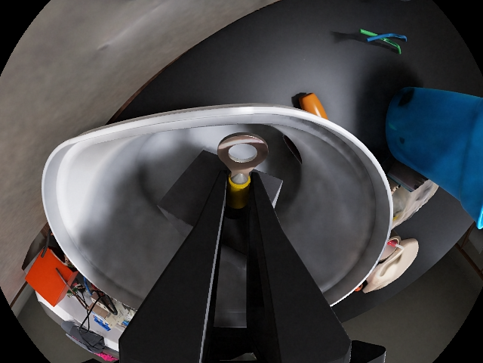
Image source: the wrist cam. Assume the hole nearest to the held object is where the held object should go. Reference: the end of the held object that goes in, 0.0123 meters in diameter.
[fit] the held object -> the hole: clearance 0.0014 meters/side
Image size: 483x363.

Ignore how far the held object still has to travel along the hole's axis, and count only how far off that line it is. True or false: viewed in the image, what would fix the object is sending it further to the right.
False
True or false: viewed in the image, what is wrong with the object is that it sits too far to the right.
True
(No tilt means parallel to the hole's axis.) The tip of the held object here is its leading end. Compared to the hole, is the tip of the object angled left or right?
Left.
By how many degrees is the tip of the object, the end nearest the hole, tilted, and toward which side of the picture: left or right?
4° to the left
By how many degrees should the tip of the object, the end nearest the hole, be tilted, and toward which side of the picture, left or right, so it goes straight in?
4° to the right
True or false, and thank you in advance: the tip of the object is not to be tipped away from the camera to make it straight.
True
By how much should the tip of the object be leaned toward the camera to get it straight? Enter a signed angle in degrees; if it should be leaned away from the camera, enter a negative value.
6°
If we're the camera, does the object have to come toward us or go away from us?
toward us
